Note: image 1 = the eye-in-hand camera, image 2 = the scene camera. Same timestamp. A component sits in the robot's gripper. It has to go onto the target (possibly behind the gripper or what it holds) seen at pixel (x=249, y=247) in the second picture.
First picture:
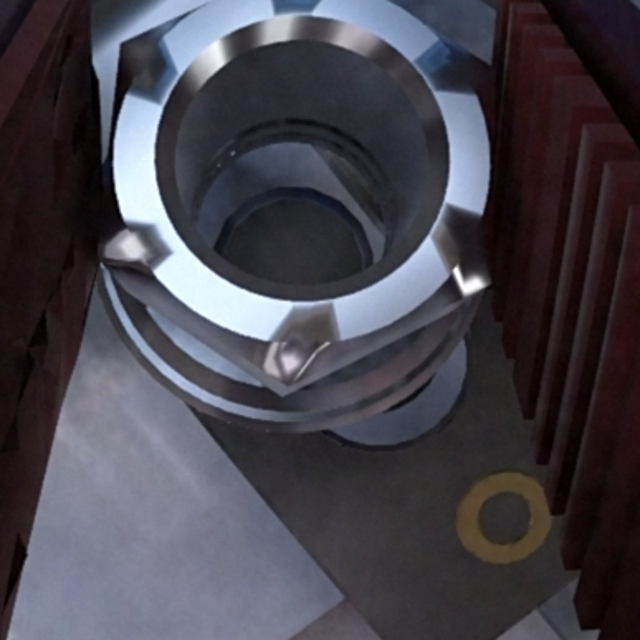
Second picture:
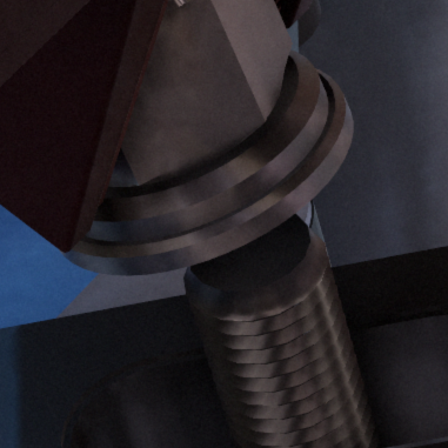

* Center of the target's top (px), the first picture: (292, 269)
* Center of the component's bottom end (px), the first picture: (291, 233)
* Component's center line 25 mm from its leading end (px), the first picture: (302, 153)
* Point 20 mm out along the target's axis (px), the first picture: (292, 285)
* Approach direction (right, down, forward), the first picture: [0.02, 0.05, 1.00]
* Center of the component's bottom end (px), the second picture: (201, 174)
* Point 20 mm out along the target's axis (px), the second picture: (203, 96)
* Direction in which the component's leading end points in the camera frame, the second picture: [0.33, 0.75, 0.58]
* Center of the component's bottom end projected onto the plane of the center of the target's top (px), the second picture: (221, 239)
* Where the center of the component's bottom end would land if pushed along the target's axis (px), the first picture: (291, 231)
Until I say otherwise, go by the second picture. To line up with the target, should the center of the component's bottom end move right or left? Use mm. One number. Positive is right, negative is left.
2.4
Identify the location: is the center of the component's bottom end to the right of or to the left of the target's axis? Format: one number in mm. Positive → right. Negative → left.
-2.4
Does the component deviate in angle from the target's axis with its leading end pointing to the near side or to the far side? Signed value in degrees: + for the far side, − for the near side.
-10.0
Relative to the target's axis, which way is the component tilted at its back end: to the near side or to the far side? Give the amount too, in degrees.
Far side, 10.0°
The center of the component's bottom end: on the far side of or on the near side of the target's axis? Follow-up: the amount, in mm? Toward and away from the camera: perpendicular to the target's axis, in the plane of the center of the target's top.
Far side, 2.4 mm
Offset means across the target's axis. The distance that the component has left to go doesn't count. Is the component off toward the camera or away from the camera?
away from the camera
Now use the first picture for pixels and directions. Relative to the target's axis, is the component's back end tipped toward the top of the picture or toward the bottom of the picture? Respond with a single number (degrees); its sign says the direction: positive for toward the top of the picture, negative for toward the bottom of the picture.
12.0
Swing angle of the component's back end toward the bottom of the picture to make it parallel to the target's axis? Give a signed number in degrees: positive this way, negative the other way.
12.0
